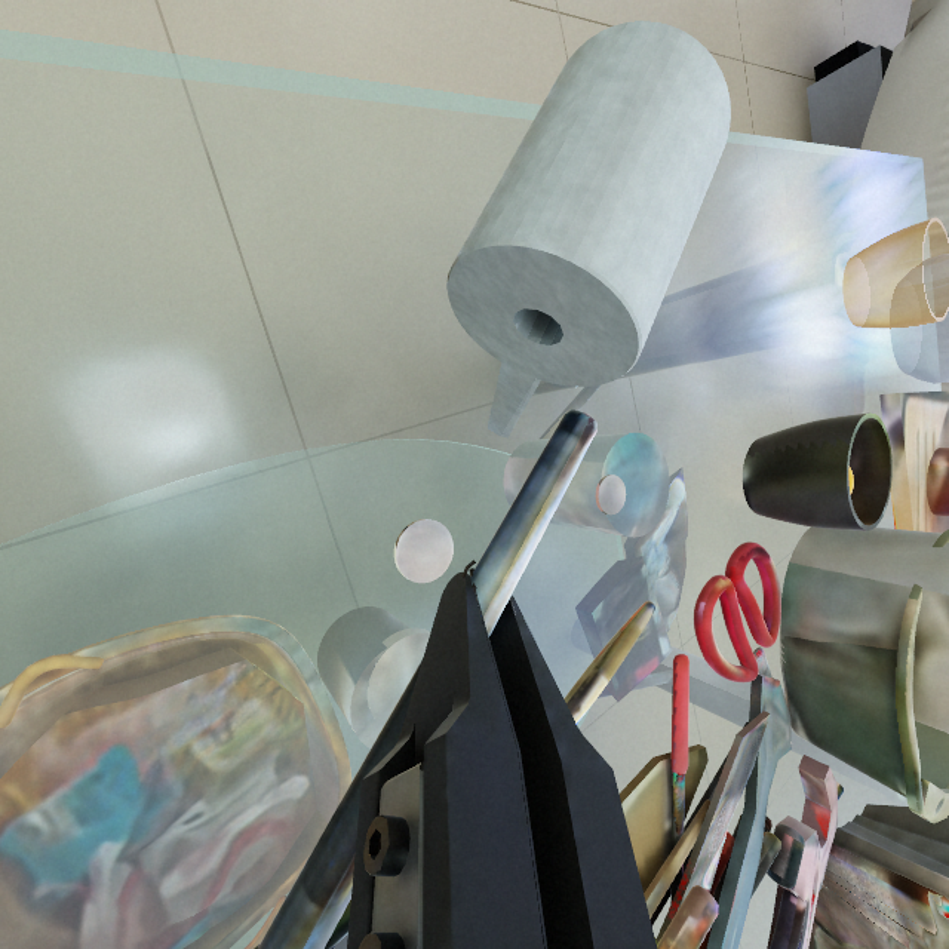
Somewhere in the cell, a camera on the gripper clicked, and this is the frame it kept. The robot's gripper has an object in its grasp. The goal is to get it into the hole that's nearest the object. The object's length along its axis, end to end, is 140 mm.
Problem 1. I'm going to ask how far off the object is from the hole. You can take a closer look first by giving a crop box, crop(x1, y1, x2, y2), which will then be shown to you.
crop(420, 250, 770, 600)
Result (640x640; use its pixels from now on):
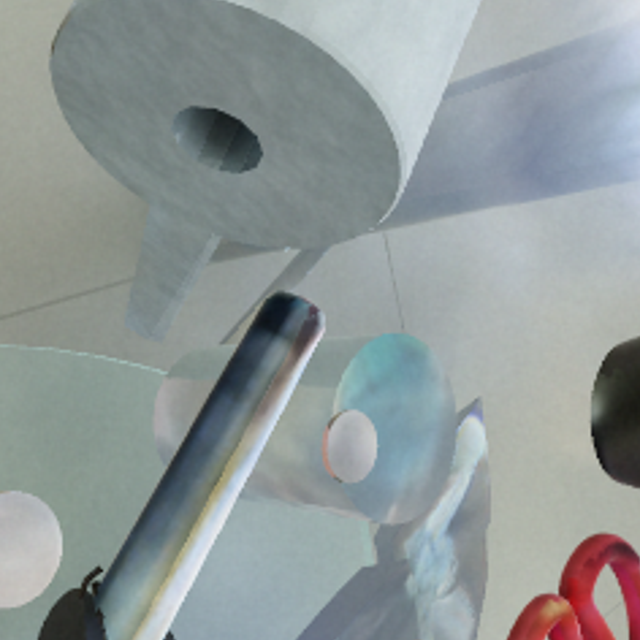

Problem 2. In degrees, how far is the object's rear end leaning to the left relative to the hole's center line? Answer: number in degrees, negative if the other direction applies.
4

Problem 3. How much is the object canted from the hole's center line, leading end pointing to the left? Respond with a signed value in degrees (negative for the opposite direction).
-4

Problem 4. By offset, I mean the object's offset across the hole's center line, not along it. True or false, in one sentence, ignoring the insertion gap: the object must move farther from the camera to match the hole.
True, it must move farther from the camera.

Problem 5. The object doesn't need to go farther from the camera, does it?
Yes, it does.

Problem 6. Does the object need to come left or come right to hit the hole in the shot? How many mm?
Left, 16 mm

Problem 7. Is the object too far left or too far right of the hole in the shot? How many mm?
Right, 16 mm

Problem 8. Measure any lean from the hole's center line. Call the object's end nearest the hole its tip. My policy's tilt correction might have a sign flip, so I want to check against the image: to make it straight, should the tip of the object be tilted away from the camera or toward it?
The tip should be tilted away from the camera.

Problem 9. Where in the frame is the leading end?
(302, 298)

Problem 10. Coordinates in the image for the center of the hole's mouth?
(216, 141)

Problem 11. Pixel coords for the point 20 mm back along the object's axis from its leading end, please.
(210, 466)

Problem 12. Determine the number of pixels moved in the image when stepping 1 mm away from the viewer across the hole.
4.9

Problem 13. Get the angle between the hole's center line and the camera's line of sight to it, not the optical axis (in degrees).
57

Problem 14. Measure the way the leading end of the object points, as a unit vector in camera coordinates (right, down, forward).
[0.48, -0.88, -0.04]

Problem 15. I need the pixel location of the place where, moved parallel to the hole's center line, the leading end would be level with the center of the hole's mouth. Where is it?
(360, 161)

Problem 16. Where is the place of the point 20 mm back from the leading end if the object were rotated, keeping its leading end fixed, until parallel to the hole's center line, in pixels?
(229, 469)

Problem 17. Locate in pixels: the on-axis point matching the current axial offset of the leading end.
(156, 265)
